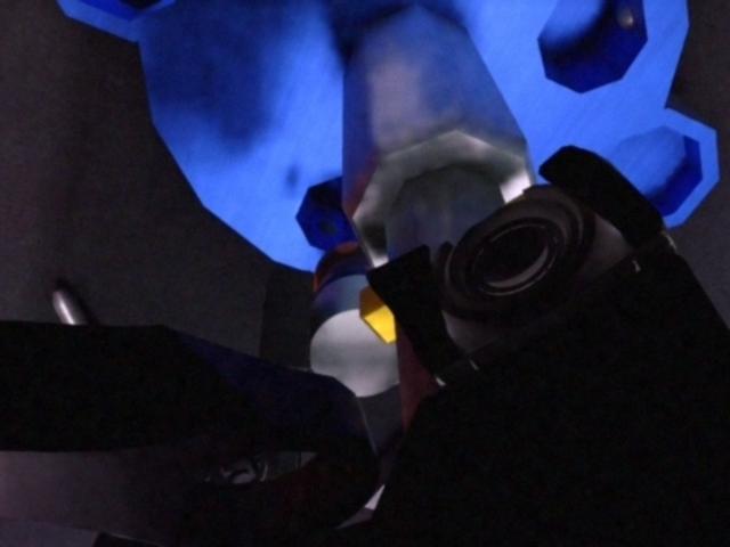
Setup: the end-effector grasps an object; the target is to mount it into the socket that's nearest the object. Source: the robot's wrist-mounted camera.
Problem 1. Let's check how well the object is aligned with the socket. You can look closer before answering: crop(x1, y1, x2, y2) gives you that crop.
crop(120, 110, 510, 500)
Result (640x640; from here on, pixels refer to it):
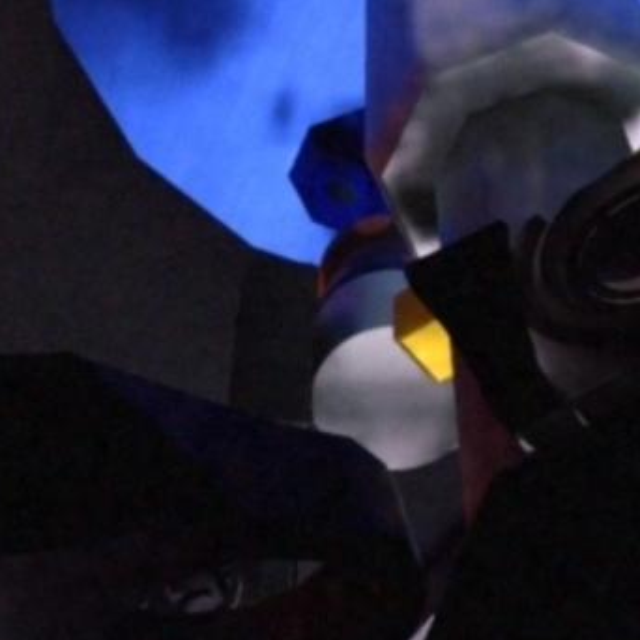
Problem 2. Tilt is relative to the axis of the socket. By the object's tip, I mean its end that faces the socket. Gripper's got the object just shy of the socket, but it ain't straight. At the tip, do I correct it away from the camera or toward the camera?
Toward
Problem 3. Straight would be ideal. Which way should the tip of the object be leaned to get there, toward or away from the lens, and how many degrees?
Toward the lens, 10°
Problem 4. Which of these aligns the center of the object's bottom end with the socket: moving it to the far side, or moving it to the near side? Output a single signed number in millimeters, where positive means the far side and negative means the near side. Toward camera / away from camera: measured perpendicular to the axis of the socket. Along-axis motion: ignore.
-11.5
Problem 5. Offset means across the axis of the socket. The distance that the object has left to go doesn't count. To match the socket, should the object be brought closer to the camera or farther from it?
Closer
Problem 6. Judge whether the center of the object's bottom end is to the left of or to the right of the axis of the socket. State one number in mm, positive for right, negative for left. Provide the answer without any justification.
2.6
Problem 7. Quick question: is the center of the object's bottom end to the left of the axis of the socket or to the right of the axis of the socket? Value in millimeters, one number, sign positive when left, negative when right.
-2.6
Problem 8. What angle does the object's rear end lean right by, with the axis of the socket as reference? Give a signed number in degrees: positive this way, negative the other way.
1
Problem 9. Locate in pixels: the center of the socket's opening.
(366, 175)
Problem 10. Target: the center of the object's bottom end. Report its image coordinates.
(387, 273)
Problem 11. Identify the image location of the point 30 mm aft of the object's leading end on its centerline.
(395, 395)
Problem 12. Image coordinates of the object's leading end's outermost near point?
(386, 209)
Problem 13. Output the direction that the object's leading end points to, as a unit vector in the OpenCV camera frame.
[-0.04, -0.43, 0.90]
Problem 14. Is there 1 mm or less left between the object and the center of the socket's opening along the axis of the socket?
No
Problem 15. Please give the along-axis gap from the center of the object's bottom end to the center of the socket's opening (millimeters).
5.5 mm
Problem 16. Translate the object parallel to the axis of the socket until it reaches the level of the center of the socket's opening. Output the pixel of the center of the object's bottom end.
(386, 249)
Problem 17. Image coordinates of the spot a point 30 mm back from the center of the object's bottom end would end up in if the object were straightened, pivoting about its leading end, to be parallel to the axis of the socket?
(390, 436)
